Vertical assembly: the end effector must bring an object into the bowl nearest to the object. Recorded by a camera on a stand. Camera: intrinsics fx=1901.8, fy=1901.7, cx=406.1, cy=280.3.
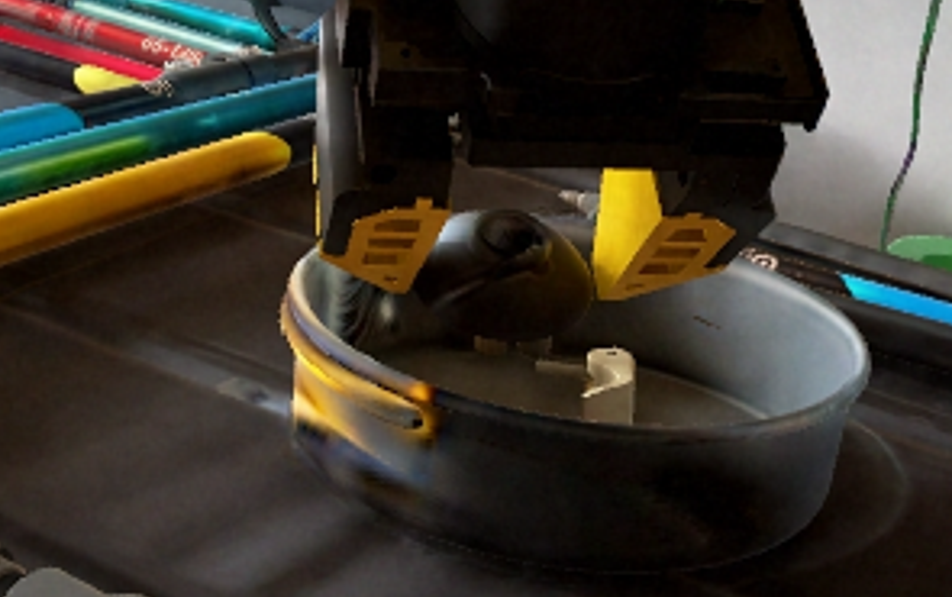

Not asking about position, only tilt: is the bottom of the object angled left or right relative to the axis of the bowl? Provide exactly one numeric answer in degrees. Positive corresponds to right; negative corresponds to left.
-4
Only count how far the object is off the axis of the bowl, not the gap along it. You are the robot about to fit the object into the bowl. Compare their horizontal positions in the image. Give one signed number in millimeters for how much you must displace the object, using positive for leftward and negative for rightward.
-21 mm
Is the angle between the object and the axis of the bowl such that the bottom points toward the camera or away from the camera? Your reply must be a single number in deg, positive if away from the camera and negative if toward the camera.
20
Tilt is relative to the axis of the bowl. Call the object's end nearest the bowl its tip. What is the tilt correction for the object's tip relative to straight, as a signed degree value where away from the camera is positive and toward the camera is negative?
-20°
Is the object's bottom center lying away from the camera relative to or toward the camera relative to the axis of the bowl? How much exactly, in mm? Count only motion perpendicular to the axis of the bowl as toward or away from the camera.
Can't tell exactly from this view: probably between 25 mm toward and 14 mm toward. I'd look again from closer, or from another side.
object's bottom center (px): (500, 279)
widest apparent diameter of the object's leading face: 186 px
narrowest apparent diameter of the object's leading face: 120 px
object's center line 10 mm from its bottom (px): (507, 249)
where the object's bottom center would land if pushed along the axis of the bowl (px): (494, 323)
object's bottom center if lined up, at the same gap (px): (584, 263)
